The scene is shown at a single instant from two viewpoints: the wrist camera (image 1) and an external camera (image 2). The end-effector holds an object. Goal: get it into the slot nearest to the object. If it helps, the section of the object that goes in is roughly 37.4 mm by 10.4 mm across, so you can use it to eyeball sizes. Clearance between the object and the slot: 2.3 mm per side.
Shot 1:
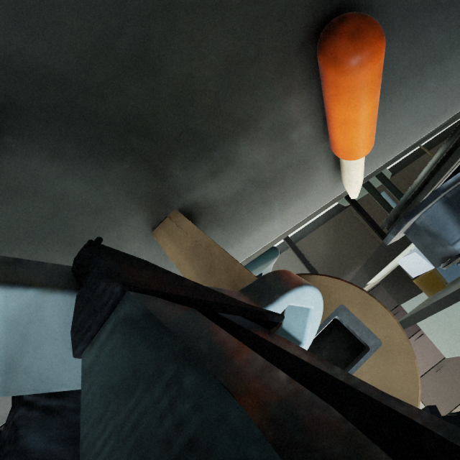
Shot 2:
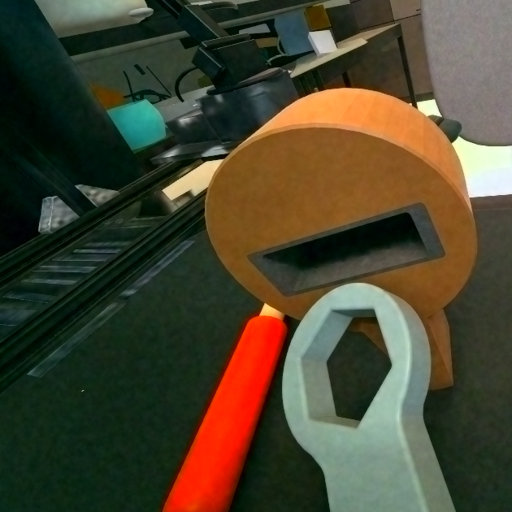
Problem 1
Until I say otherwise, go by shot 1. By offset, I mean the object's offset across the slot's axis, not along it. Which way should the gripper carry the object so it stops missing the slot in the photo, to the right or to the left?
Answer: It should carry it to the right.
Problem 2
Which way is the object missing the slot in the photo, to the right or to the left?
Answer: It's missing it to the left.
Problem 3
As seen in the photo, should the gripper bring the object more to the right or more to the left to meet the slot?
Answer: It should bring it more to the right.
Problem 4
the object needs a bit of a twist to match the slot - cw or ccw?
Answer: cw
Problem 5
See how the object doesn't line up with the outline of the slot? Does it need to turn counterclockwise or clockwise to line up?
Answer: clockwise
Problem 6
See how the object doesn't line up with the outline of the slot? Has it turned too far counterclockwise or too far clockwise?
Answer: counterclockwise
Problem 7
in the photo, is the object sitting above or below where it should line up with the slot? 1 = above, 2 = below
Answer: 1
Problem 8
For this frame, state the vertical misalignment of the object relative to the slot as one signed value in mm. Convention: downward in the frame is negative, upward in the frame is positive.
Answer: +14 mm
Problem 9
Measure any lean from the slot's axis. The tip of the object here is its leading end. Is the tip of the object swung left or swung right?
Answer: It's swung right.
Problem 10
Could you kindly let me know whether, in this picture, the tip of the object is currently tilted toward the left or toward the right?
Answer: The tip is tilted toward the right.
